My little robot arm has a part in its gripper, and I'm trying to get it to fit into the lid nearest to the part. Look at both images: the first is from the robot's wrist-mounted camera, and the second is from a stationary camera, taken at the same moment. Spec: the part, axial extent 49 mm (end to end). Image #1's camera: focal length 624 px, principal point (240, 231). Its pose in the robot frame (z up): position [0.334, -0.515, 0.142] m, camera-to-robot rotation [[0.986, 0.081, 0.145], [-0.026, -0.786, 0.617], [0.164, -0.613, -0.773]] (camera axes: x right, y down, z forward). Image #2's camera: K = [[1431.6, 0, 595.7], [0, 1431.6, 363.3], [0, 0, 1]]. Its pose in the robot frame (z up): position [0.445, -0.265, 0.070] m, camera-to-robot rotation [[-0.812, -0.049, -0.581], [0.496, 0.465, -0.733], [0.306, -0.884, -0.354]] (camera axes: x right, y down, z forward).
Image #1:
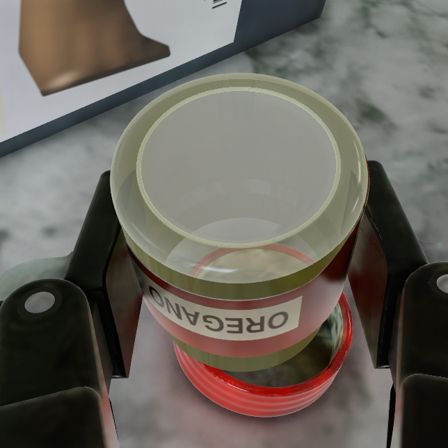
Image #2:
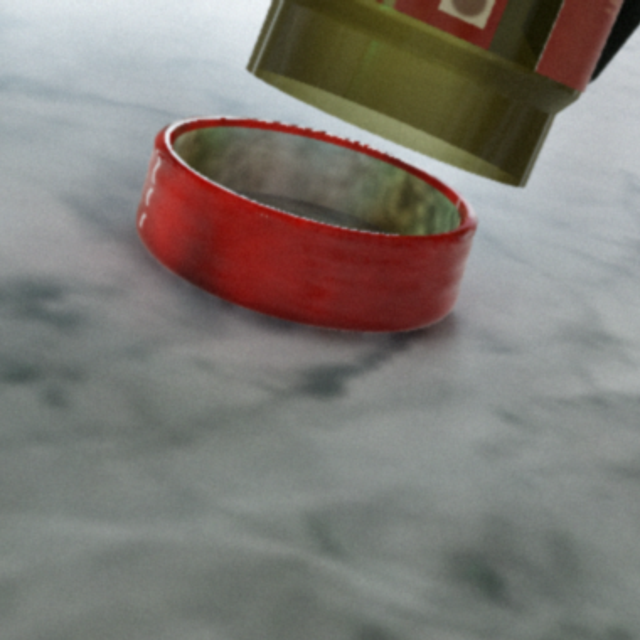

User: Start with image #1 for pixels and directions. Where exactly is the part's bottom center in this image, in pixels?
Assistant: (242, 289)
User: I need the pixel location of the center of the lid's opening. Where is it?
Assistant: (267, 310)
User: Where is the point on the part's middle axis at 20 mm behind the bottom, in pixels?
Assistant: (240, 245)
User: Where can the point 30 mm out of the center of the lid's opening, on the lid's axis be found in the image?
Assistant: (295, 236)
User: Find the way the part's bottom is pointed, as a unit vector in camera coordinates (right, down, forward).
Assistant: [0.02, 0.53, 0.85]
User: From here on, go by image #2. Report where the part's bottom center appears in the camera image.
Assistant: (388, 128)
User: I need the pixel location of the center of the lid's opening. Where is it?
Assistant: (322, 173)
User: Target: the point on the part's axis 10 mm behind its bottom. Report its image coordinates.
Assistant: (416, 59)
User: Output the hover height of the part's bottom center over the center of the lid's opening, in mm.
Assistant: 7.8
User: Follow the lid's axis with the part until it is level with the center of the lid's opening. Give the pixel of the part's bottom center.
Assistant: (374, 182)
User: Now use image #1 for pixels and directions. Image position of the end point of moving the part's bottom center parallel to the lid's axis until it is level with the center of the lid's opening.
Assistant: (237, 306)
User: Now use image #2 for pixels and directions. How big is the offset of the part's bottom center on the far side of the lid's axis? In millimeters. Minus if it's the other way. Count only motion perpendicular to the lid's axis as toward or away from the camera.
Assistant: 2.8
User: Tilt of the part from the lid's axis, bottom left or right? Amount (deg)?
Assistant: 6.9 deg left
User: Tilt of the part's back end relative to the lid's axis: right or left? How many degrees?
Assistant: 6.9 deg right
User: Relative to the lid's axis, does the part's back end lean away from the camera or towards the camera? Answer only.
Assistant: away
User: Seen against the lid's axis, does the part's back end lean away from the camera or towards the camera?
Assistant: away
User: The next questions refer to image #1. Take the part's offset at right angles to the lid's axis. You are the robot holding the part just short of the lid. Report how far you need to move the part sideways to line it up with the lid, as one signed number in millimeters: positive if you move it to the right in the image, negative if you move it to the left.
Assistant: +7.2 mm
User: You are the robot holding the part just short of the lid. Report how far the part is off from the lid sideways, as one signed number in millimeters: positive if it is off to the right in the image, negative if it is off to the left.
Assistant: -7.2 mm
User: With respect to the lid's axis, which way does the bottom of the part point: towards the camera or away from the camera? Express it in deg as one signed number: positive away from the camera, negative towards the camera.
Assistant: 9.2
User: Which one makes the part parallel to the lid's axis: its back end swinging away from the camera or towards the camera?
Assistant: away
